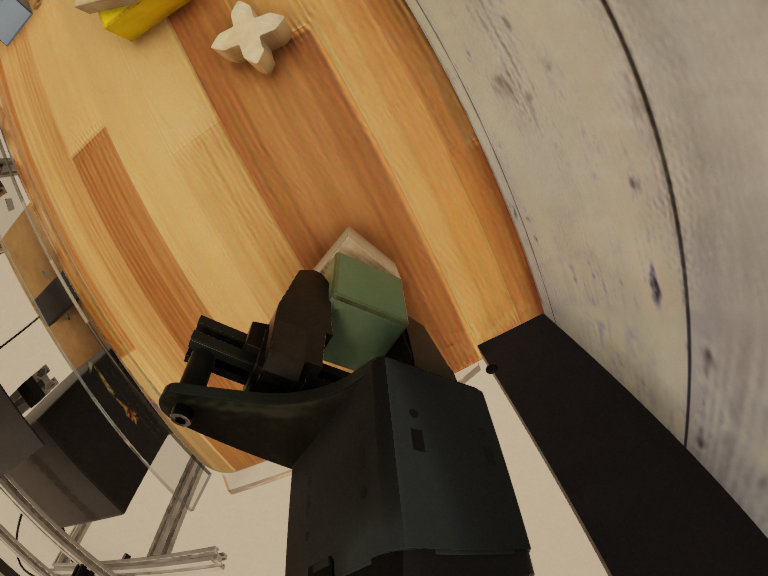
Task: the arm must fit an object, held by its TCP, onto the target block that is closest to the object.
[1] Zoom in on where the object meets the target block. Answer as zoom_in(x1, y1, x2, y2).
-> zoom_in(300, 210, 460, 370)
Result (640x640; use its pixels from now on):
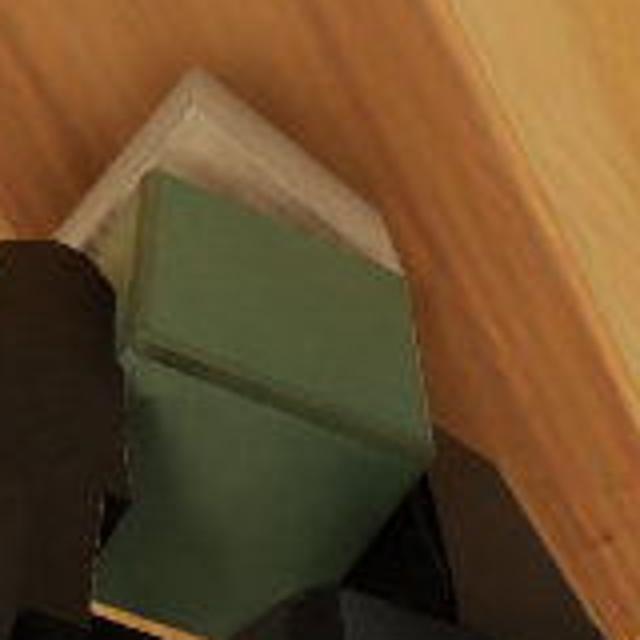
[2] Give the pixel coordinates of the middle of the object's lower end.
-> (214, 328)
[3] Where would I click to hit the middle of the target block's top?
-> (213, 299)
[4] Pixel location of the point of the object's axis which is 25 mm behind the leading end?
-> (213, 490)
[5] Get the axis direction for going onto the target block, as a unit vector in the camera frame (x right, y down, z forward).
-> [-0.07, -0.32, 0.95]
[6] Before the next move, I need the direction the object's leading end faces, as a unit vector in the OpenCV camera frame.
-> [-0.06, -0.57, 0.82]
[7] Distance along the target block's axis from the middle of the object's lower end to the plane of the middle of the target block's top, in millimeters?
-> 8 mm
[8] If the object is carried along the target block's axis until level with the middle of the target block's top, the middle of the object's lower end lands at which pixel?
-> (214, 302)
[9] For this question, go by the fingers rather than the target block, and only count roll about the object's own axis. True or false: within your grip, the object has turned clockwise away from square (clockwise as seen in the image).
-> False
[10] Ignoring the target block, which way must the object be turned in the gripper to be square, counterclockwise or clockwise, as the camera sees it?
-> It must be turned clockwise in the gripper.
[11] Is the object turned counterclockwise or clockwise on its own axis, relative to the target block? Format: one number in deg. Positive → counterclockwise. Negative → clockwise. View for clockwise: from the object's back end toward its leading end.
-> 13
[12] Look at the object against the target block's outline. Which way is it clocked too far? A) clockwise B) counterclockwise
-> B
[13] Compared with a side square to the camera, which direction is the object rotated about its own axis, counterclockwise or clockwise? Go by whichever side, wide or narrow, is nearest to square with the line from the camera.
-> Clockwise
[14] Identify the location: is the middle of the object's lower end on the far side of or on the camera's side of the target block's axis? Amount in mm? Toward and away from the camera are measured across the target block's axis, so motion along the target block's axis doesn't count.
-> 0 mm
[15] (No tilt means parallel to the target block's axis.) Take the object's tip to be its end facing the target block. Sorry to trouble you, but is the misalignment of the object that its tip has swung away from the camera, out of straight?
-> No
